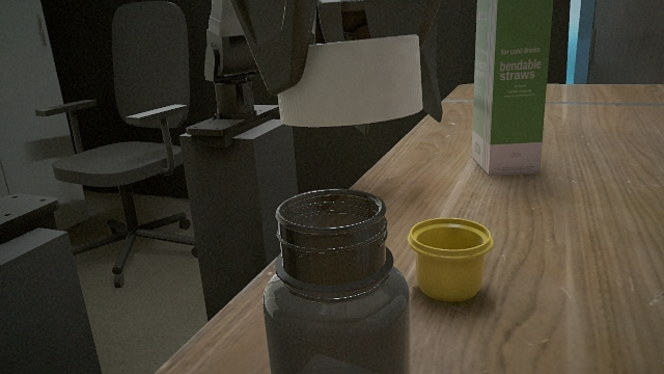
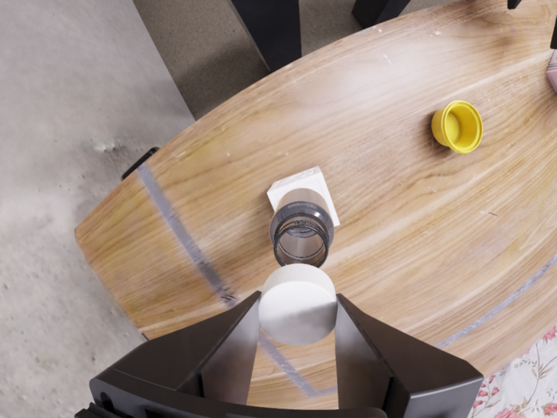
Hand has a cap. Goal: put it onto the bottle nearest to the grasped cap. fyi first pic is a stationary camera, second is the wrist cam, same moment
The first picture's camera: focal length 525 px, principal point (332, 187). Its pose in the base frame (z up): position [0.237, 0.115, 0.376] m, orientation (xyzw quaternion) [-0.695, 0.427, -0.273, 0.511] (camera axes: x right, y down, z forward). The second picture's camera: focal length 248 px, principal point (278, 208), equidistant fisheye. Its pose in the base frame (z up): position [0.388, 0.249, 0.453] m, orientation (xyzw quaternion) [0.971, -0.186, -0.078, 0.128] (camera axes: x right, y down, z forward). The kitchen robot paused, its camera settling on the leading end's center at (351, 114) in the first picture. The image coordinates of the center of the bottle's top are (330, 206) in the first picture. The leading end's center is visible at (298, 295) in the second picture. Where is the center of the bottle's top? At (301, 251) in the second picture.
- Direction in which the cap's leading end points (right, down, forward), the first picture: [0.10, 0.96, 0.27]
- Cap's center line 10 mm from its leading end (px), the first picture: (347, 75)
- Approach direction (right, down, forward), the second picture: [0.10, -0.28, 0.96]

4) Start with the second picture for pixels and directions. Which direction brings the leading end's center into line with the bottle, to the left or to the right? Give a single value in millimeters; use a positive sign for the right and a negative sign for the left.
0

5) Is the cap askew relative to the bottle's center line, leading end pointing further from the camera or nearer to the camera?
Further

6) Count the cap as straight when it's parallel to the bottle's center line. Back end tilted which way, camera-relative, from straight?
Toward the camera.
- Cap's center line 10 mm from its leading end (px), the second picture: (298, 306)
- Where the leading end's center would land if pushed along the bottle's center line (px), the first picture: (355, 217)
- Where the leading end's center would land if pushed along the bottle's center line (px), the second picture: (300, 267)
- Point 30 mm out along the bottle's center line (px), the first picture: (324, 106)
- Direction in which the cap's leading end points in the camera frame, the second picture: [0.10, -0.20, 0.97]
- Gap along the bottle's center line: 29 mm

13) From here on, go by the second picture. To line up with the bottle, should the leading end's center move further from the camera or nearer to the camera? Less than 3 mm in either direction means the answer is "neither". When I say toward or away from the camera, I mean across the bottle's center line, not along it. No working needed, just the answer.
Nearer

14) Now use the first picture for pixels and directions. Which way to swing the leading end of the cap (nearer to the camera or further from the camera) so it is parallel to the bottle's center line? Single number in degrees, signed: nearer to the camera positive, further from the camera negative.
-4

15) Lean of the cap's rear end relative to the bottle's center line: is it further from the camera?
Yes

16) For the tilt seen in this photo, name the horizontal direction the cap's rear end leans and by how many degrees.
Left, 2°
